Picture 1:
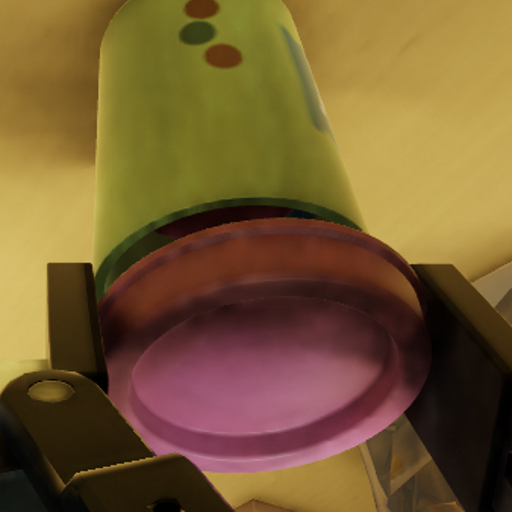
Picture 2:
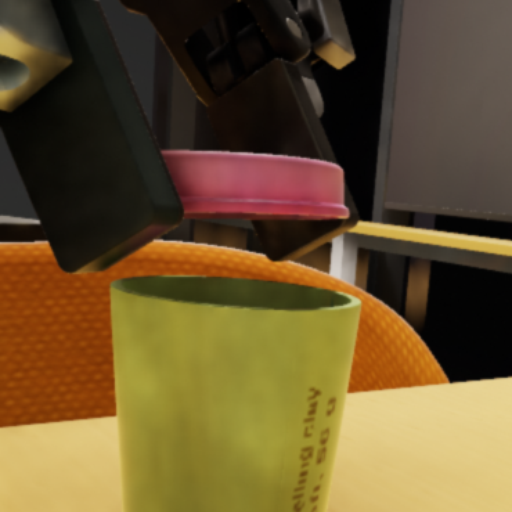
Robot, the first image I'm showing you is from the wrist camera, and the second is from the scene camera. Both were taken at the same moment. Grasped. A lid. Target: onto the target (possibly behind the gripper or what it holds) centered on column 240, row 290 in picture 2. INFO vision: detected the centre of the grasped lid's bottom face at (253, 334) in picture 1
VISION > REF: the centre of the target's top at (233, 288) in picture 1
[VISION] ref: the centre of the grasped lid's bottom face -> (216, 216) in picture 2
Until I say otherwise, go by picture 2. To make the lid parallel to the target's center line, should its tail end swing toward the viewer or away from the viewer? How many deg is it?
3° toward
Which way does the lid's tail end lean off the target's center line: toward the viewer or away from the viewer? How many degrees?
3° away
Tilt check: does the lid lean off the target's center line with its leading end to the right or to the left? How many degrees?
5° right
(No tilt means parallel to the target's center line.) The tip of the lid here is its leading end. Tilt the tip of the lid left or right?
Left
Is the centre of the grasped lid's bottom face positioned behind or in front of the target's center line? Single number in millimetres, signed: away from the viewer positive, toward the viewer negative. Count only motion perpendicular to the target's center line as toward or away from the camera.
4.5
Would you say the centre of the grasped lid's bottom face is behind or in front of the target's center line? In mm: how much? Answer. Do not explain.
4.5 mm behind
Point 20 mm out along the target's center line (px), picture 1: (250, 398)
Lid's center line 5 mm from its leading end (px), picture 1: (258, 362)
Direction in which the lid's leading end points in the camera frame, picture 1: [-0.04, -0.76, 0.65]
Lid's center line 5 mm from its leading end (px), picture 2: (216, 188)
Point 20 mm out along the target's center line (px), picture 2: (247, 181)
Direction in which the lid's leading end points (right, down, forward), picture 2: [-0.01, 0.99, 0.13]
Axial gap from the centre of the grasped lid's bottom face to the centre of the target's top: 13.1 mm
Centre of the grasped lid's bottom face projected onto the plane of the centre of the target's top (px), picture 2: (213, 285)
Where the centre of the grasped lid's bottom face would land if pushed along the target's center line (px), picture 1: (242, 263)
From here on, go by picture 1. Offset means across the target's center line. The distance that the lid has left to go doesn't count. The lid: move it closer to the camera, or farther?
Farther
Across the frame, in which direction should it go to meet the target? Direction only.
left
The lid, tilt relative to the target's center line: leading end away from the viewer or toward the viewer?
Away
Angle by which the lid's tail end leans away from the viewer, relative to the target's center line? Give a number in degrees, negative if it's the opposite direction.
-6
